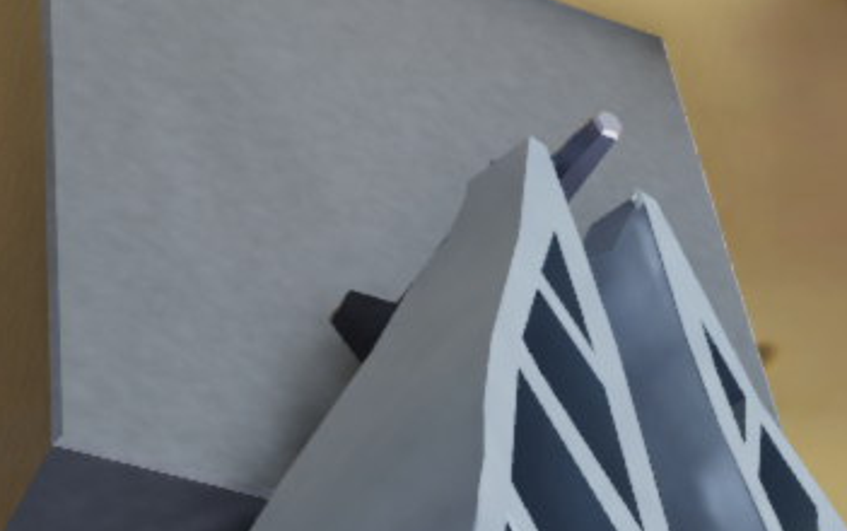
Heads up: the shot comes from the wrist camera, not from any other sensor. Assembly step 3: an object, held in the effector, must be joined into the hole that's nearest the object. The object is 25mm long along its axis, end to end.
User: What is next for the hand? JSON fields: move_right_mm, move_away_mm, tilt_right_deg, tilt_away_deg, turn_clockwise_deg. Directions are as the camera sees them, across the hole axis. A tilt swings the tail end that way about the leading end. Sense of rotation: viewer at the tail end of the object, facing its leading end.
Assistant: {"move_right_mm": -2.6, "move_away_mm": 3.0, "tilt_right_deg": -4, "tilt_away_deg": 9, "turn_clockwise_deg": 0}
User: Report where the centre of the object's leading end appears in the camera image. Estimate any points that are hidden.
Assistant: (418, 353)
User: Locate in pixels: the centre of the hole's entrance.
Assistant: (383, 334)
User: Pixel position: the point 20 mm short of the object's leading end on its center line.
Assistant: (565, 165)
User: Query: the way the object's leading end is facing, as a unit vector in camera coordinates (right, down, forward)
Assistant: [-0.47, 0.60, 0.65]
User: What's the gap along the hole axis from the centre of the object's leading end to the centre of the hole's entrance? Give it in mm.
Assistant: 2 mm
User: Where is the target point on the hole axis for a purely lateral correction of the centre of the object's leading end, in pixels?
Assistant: (399, 309)
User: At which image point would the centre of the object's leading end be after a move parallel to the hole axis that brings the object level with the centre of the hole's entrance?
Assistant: (402, 377)
